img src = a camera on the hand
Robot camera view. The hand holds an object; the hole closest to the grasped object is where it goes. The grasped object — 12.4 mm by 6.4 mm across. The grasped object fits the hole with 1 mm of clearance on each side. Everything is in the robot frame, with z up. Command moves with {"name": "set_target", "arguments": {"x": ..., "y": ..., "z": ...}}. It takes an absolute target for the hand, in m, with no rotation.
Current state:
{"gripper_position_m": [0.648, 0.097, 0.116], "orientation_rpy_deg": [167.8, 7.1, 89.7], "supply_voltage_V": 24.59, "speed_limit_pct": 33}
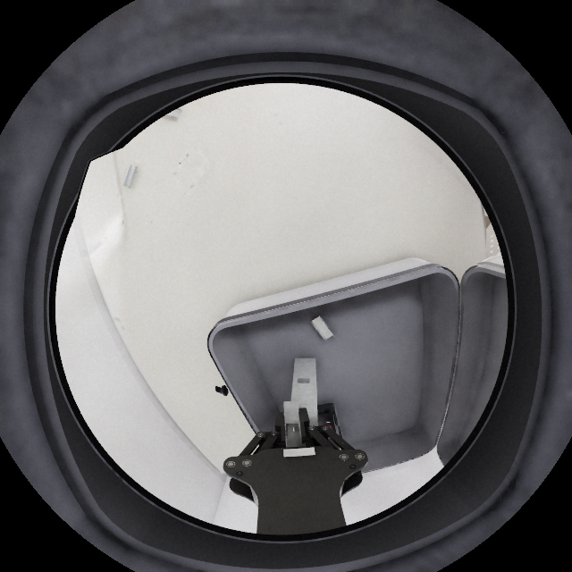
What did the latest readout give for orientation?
[167.8, 7.1, 89.7]

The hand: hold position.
{"name": "set_target", "arguments": {"x": 0.648, "y": 0.097, "z": 0.116}}
